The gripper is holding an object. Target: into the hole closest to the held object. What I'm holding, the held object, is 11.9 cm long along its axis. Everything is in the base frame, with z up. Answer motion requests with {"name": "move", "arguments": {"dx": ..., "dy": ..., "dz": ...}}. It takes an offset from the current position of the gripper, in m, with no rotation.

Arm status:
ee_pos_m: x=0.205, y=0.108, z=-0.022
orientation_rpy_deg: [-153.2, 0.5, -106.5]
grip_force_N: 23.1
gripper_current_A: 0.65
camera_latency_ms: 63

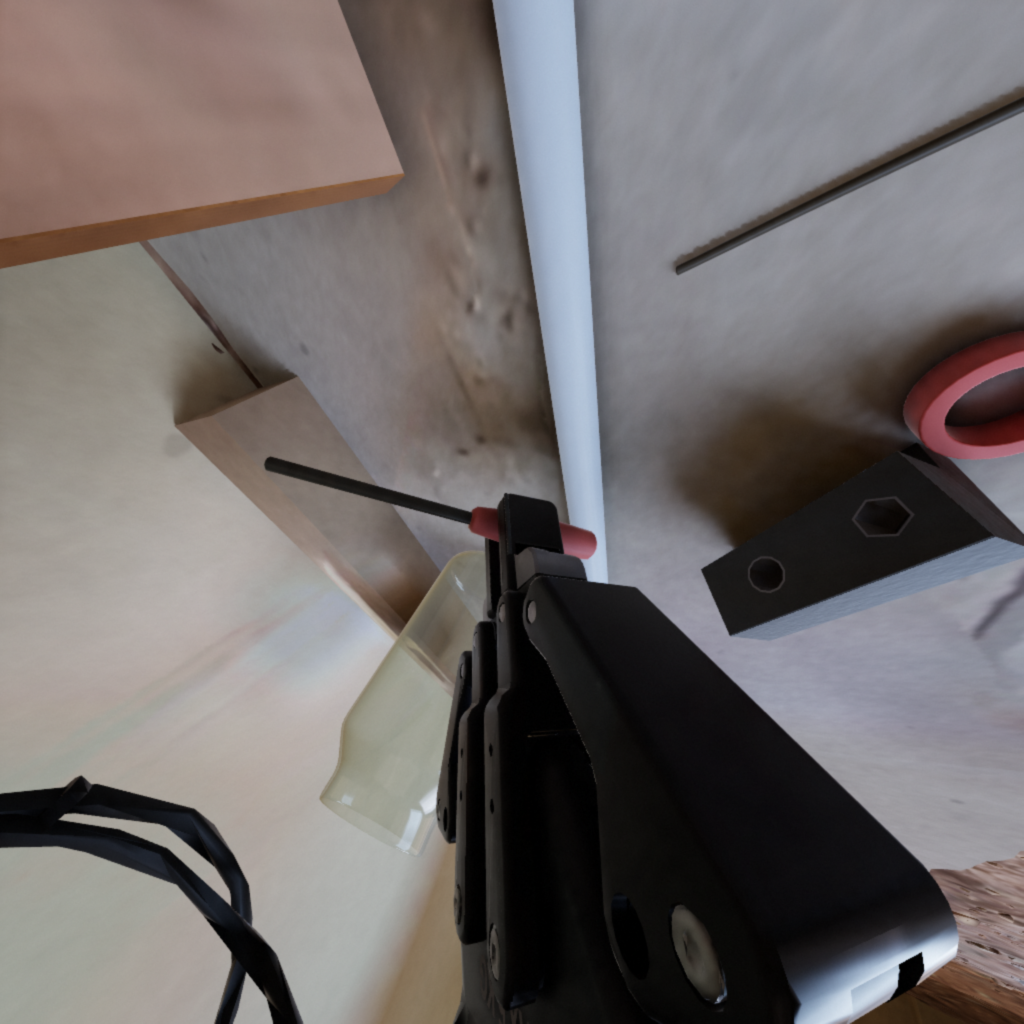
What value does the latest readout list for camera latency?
63 ms
